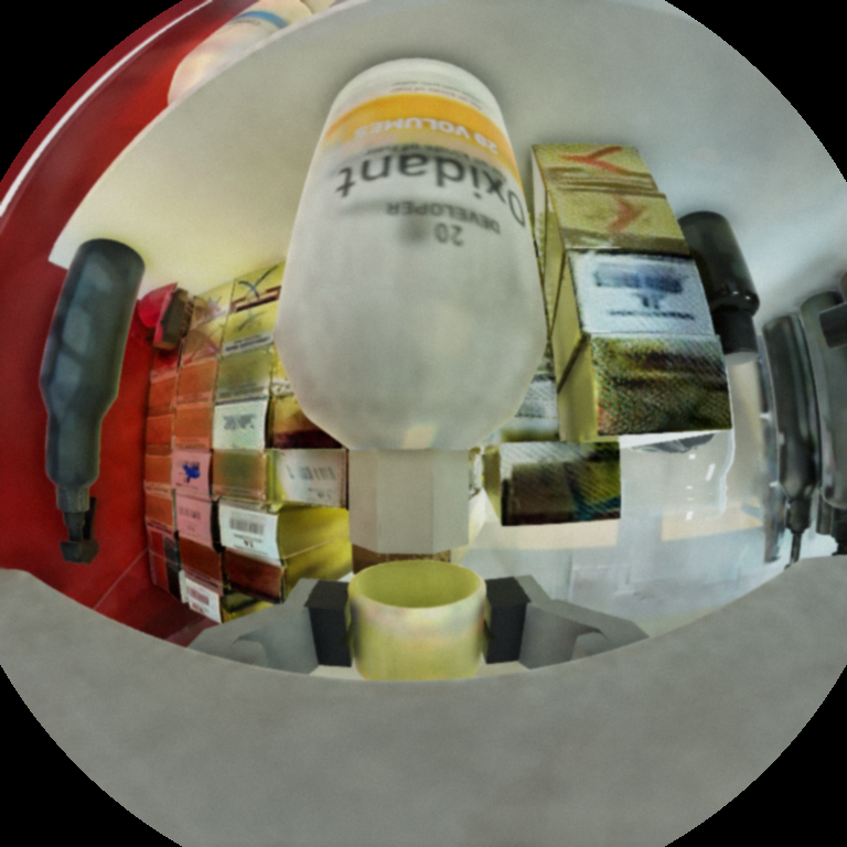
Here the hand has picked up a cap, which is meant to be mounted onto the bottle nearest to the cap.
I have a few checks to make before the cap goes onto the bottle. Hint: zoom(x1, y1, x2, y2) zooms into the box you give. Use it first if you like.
zoom(290, 460, 530, 700)
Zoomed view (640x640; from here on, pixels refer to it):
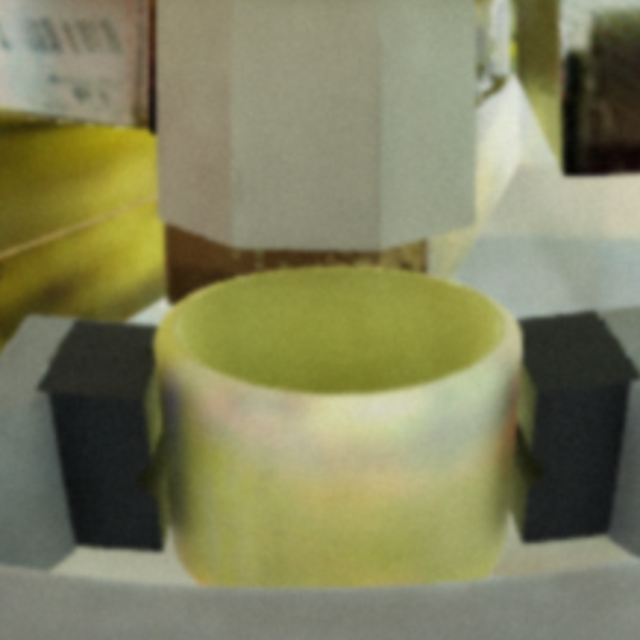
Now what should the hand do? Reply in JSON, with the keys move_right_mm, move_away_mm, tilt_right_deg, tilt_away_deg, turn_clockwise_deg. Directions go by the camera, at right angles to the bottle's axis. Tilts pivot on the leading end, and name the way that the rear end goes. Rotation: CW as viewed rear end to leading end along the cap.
{"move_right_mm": -1.6, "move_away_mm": -1.8, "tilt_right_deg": 0, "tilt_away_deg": -3, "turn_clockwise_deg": 0}
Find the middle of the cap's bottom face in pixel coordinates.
(338, 321)
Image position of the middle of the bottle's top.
(319, 211)
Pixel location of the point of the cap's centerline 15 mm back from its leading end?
(339, 455)
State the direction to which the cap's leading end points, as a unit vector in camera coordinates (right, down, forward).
[0.00, -1.00, 0.07]
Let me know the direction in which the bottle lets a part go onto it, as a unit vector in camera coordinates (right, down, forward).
[0.00, -0.99, 0.12]
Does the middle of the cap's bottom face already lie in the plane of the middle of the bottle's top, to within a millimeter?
no
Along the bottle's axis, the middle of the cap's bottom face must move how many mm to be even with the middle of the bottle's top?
11.1 mm
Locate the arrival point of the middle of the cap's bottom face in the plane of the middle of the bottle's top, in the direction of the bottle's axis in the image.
(337, 206)
